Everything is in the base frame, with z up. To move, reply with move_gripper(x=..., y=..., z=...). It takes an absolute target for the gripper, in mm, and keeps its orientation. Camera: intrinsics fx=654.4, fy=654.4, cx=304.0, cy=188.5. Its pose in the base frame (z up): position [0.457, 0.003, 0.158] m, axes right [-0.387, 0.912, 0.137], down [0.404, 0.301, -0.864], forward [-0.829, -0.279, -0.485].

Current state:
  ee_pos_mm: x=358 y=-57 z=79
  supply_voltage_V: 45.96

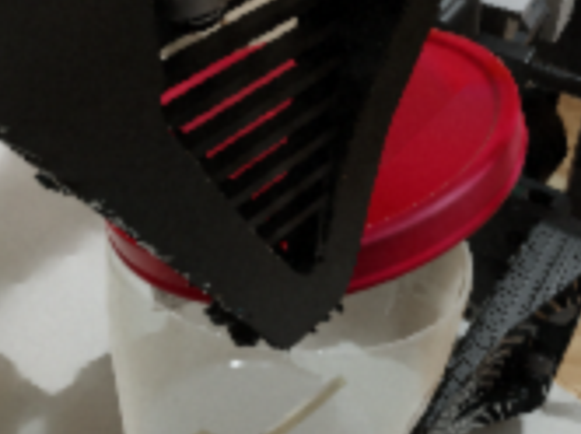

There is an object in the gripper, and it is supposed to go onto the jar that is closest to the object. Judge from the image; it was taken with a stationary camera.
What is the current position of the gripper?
x=358 y=-57 z=79

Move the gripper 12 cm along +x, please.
move_gripper(x=478, y=-57, z=79)
